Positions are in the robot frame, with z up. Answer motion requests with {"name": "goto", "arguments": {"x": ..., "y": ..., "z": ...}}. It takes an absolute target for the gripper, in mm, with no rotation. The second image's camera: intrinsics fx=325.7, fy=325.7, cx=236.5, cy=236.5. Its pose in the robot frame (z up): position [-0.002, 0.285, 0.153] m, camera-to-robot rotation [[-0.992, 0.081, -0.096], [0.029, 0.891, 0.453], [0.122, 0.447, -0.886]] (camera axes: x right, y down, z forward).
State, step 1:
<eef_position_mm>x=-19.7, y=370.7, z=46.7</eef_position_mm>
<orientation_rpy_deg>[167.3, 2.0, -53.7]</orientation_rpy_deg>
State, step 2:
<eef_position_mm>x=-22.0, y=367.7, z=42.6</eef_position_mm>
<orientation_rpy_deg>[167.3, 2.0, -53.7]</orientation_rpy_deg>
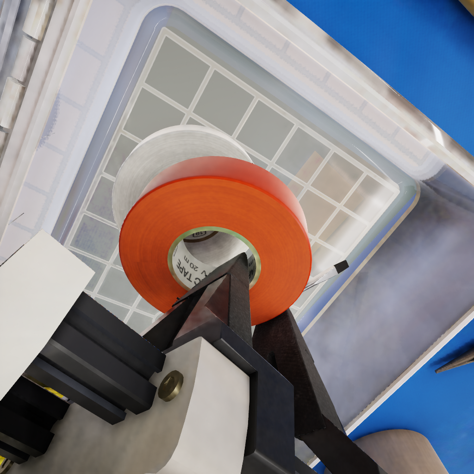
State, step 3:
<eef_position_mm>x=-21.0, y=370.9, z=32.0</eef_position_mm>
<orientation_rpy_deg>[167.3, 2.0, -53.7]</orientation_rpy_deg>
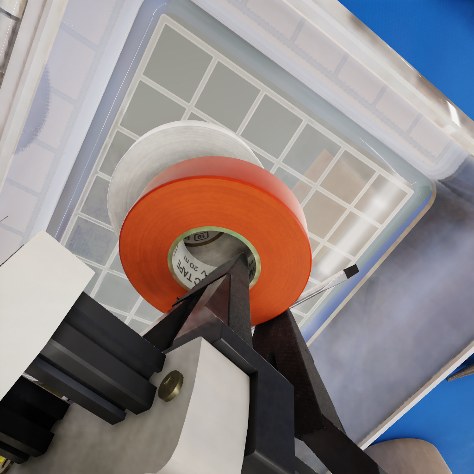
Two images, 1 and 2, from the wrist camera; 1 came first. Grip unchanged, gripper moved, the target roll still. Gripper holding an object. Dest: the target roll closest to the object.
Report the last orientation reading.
[167.3, 2.0, -53.7]
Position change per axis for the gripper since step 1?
x=-1.3, y=0.2, z=-14.7
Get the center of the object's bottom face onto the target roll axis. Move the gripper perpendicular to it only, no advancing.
{"name": "goto", "arguments": {"x": -10.4, "y": 362.2, "z": 32.0}}
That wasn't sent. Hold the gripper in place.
{"name": "goto", "arguments": {"x": -21.0, "y": 370.9, "z": 32.0}}
